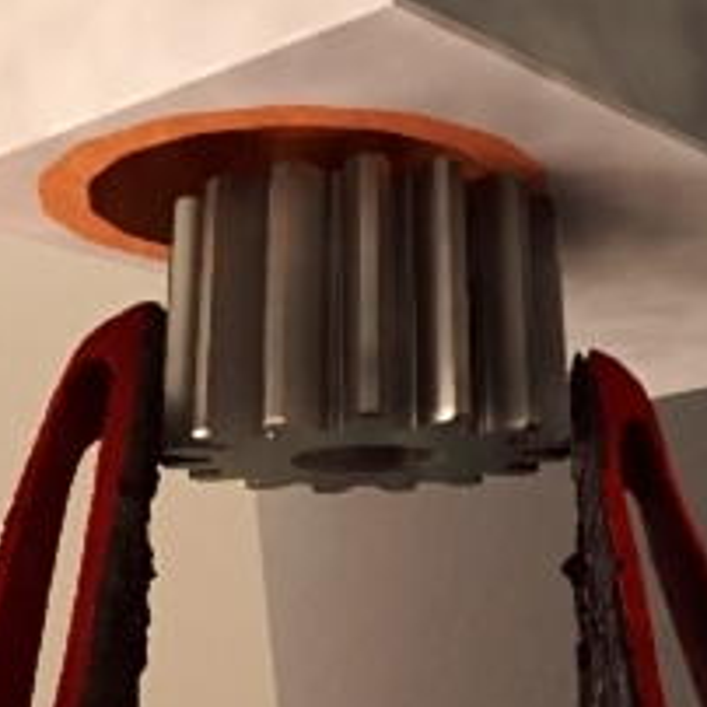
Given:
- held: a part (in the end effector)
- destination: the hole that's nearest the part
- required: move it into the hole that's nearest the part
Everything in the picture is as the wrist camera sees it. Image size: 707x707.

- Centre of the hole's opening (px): [296, 200]
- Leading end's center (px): [365, 218]
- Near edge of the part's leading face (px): [369, 150]
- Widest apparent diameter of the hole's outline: 412 px
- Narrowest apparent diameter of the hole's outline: 133 px
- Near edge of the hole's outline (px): [292, 124]
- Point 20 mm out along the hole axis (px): [294, 393]
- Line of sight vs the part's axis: 72 degrees
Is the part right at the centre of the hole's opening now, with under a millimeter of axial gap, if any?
Yes
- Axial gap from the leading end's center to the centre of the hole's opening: 0.2 mm
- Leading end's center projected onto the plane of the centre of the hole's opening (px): [365, 216]
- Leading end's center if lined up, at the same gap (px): [296, 202]
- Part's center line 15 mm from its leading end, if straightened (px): [367, 357]
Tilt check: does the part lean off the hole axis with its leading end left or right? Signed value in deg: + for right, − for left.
1
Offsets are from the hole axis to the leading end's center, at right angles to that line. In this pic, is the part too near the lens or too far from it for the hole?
Too far
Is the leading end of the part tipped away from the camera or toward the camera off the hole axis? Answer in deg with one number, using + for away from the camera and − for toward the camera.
0
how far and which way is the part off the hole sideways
7.4 mm right
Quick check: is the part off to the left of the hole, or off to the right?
It's off to the right.
